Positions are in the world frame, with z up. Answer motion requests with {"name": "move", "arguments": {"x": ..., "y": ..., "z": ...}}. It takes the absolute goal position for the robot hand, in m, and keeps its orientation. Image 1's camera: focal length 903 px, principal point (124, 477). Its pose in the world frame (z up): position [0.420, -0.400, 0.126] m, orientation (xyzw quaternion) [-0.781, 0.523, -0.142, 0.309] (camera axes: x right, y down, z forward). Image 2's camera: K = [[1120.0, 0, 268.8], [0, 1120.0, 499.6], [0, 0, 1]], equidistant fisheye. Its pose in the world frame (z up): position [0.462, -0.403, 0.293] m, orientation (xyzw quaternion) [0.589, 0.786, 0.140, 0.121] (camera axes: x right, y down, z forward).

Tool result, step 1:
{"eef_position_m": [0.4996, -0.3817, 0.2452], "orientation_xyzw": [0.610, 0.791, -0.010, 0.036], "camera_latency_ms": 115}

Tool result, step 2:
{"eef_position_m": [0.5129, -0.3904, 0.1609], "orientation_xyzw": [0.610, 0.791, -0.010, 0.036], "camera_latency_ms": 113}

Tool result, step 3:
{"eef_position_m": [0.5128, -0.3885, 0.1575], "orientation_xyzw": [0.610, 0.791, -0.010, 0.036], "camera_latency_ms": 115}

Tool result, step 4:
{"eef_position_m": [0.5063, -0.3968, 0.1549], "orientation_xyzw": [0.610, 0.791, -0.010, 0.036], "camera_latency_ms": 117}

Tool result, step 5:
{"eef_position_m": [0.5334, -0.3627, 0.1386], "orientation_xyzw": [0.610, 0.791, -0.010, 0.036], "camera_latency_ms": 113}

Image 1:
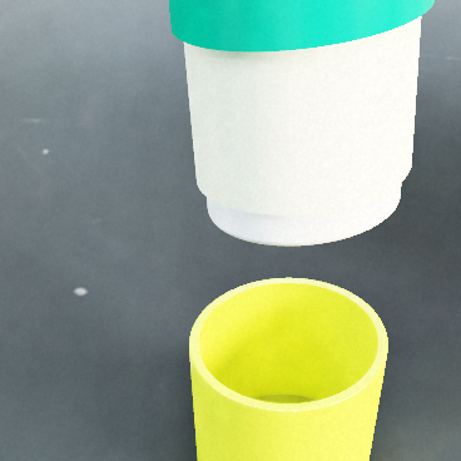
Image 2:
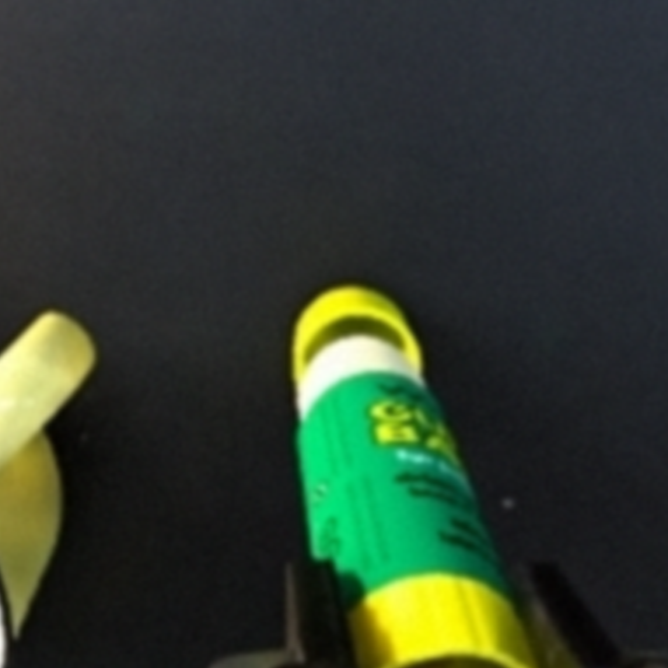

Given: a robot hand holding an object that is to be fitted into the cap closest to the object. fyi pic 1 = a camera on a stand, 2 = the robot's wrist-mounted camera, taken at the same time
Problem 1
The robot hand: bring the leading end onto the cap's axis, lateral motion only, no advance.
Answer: {"name": "move", "arguments": {"x": 0.5357, "y": -0.3609, "z": 0.1386}}

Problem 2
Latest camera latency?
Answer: 113 ms

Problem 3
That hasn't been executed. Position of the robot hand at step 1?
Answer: [0.4996, -0.3817, 0.2452]
